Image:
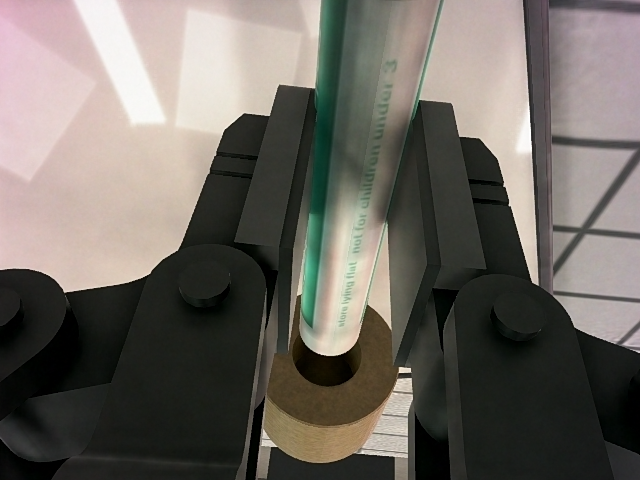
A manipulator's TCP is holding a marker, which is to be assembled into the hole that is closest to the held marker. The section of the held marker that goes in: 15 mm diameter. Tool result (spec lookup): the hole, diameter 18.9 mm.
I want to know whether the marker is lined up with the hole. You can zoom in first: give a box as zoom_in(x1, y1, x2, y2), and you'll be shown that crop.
zoom_in(160, 200, 400, 440)
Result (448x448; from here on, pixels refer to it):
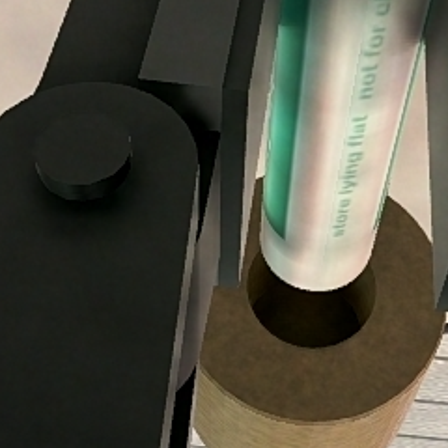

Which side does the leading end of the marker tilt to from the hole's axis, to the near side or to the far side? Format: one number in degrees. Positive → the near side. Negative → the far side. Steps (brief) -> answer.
Leading end at (315, 243)
30 mm back along its center line: (336, 109)
If it were straight, that would be at (337, 118)
The difference has a component of 8.8 px to the far side
At about 7.4 px/mm, that's 8.8 / 7.4 = 1.2 mm
Its back end leans asin(1.2 / 30) = 2° that way, so its leading end points to the near side
=> 2

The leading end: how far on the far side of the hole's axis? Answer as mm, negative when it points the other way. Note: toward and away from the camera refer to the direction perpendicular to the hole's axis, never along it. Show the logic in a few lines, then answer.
Leading end at (315, 243), hole at (311, 285)
Gap along the axis ≈ 13.5 mm
Pushed straight in, it lands at (308, 286)
Its miss has a component of 1.9 px to the near side
Scale that way ≈ 6.35 px/mm
Offset = 1.9 / 6.35 = 0.3 mm
=> -0.3

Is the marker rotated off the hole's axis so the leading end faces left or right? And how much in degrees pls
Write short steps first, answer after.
Leading end at (315, 243)
30 mm back along its center line: (336, 109)
If it were straight, that would be at (337, 118)
The difference has a component of 2.2 px left
At about 9.05 px/mm, that's 2.2 / 9.05 = 0.2 mm
Its back end leans asin(0.2 / 30) = 0° that way
=> 0°

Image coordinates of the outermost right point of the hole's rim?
(375, 297)

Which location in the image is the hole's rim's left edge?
(248, 273)

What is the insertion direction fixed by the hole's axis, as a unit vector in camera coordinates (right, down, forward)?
[-0.07, 0.60, 0.80]

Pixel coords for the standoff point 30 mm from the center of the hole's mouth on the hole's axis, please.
(330, 180)

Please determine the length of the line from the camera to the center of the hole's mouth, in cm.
14.7 cm
